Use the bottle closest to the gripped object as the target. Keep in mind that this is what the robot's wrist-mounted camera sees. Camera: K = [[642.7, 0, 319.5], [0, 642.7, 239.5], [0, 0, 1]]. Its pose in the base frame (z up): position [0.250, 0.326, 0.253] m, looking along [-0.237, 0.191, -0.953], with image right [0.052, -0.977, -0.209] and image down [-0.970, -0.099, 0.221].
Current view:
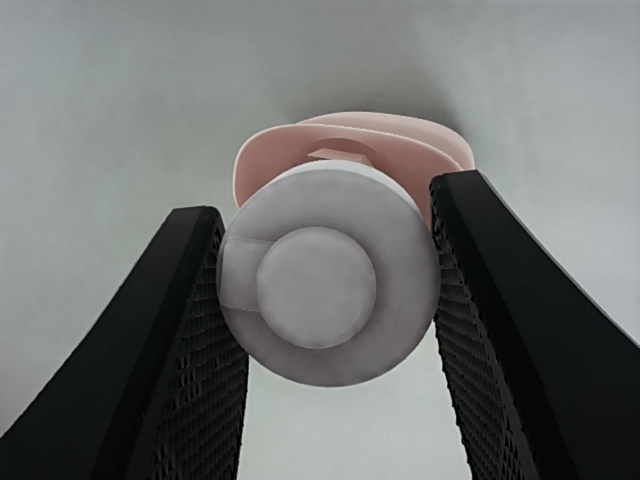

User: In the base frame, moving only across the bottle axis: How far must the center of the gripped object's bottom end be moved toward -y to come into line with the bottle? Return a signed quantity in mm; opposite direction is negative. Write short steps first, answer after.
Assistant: Move to the right ≈ -5.8 mm, along [0.05, -1.00, 0.00]
Move toward the bottom of the picture ≈ -1.4 mm, along [-1.00, -0.05, 0.00]
y: -5.8 × -1.0 + -1.4 × -0.05 = 5.9 mm
Final answer: -5.9
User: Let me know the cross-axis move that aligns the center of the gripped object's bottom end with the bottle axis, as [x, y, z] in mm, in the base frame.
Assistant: [1.0, 5.9, 0.0]
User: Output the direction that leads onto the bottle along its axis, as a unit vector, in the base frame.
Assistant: [0.00, 0.00, -1.00]
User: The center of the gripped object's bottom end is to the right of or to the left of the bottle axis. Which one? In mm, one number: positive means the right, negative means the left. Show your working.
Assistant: Leading end at [333, 254], bottle at [321, 215]
Gap along the axis ≈ 19.9 mm
Pushed straight on, it lands at [356, 225]
Its miss has a component of 35.4 px to the right
Scale that way ≈ 6.05 px/mm
Offset = 35.4 / 6.05 = 5.9 mm
Final answer: +5.9
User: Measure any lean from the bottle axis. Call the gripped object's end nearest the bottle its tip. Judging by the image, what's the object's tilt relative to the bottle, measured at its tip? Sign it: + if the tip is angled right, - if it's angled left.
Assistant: -8°
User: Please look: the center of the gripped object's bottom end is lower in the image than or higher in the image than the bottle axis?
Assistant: Lower
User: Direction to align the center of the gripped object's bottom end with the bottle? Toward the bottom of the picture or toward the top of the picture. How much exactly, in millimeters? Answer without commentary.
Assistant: Up, 1.4 mm
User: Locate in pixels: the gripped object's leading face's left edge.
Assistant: [238, 252]
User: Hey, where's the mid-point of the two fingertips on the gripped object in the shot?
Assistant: [329, 243]
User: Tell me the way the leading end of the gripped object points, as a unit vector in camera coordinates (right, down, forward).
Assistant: [0.08, -0.20, 0.98]
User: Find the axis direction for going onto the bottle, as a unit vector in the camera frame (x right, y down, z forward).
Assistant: [0.21, -0.22, 0.95]
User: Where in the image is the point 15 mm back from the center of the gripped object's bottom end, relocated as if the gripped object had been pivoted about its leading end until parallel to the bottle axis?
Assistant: [307, 287]
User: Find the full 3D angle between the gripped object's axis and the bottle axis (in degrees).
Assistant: 8°
